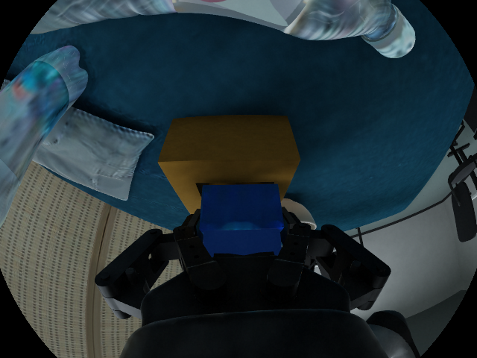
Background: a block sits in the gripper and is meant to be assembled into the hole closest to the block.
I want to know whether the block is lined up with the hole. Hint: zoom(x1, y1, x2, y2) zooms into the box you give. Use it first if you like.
zoom(180, 150, 340, 310)
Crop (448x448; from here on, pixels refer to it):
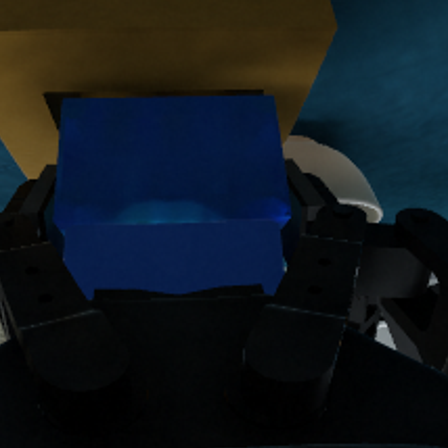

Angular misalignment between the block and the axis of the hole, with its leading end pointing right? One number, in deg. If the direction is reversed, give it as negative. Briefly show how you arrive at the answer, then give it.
Leading end at (168, 143)
50 mm back along its center line: (172, 289)
If it were straight, that would be at (170, 289)
The difference has a component of 1.7 px right
At about 3.29 px/mm, that's 1.7 / 3.29 = 0.5 mm
Its rear end leans asin(0.5 / 50) = 1° that way, so its leading end points left
Answer: -1

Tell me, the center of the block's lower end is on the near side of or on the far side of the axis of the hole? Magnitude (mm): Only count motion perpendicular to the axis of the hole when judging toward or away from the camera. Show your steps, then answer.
Leading end at (168, 143), hole at (155, 140)
Gap along the axis ≈ 3.0 mm
Pushed straight in, it lands at (168, 135)
Its miss has a component of 4.5 px to the near side
Scale that way ≈ 1.25 px/mm
Offset = 4.5 / 1.25 = 3.6 mm
Answer: Near side, 3.6 mm

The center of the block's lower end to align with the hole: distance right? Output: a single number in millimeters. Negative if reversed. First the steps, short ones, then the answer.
Leading end at (168, 143), hole at (155, 140)
Gap along the axis ≈ 3.0 mm
Pushed straight in, it lands at (168, 135)
Its miss has a component of 12.7 px right
Scale that way ≈ 2.87 px/mm
Offset = 12.7 / 2.87 = 4.4 mm
Answer: -4.4

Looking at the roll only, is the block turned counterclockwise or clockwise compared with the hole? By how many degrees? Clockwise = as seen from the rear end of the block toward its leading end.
Clockwise, 1 deg
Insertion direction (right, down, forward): [-0.01, -0.84, 0.54]
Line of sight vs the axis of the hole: 64 deg
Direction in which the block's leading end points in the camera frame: [-0.02, -0.84, 0.54]
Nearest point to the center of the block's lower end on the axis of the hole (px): (155, 148)
